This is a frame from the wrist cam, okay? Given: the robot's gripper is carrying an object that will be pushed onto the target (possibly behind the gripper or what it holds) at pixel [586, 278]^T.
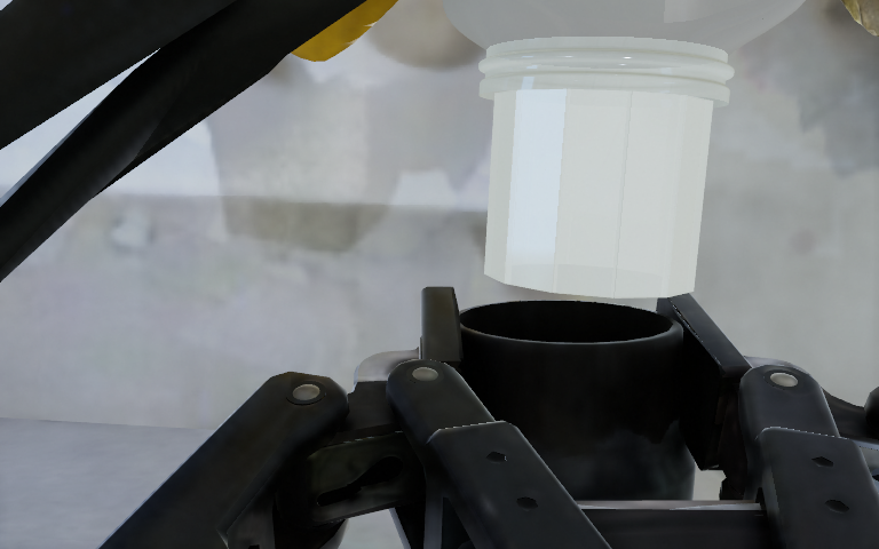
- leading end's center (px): x=562, y=318
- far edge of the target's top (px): x=586, y=264
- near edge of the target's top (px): x=586, y=297
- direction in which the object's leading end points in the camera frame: [-0.01, -0.99, -0.14]
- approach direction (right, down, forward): [0.05, -0.99, -0.16]
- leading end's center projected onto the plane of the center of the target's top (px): x=565, y=277
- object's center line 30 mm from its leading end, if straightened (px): x=552, y=457
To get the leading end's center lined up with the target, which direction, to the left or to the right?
right
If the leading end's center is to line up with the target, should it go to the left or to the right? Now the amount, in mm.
right, 4 mm
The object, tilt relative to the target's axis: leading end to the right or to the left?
left
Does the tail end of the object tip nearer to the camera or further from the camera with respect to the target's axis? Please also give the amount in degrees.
0°
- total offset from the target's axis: 4 mm
